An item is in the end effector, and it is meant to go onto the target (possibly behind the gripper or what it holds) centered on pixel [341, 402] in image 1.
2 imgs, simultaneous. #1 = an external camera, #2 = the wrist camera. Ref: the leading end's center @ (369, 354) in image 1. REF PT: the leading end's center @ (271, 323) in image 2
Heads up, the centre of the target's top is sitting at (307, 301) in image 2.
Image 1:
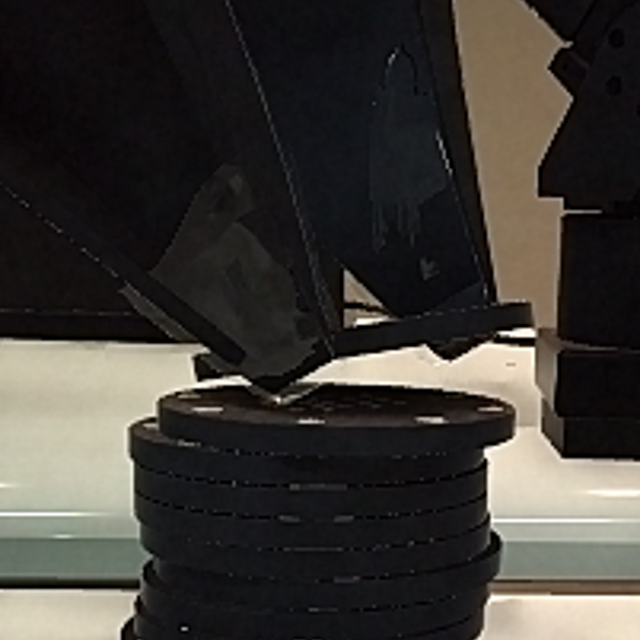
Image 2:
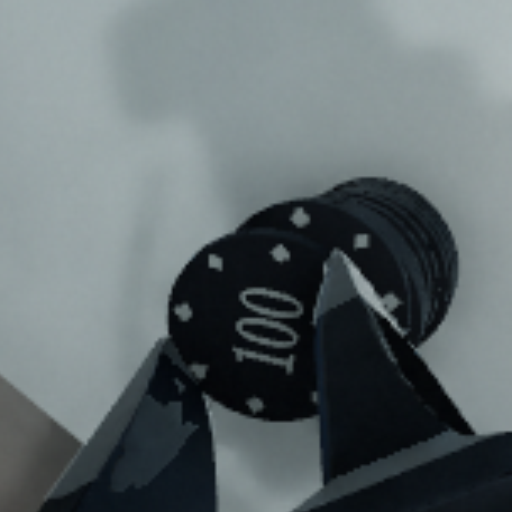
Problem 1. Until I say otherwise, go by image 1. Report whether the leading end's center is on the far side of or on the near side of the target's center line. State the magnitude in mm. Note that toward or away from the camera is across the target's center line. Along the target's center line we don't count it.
5.7 mm to the far side
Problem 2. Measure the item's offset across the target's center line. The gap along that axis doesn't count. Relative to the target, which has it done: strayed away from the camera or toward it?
away
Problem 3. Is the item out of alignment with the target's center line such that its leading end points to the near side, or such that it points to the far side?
Near side
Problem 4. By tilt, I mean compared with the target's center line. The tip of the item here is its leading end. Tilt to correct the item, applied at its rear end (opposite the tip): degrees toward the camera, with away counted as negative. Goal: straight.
5°
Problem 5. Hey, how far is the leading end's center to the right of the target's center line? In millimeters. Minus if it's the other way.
3.0
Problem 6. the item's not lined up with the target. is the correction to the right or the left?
to the left
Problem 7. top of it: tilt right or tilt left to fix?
right
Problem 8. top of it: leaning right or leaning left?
left
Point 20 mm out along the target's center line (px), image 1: (344, 217)
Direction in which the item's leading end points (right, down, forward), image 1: [0.16, 0.98, 0.10]
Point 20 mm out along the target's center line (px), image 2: (271, 335)
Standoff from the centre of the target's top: 4.9 mm
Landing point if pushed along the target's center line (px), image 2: (279, 315)
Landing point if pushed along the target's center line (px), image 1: (368, 396)
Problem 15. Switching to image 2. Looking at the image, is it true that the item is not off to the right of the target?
Yes
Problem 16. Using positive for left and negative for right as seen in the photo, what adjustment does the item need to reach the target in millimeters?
-5.5 mm
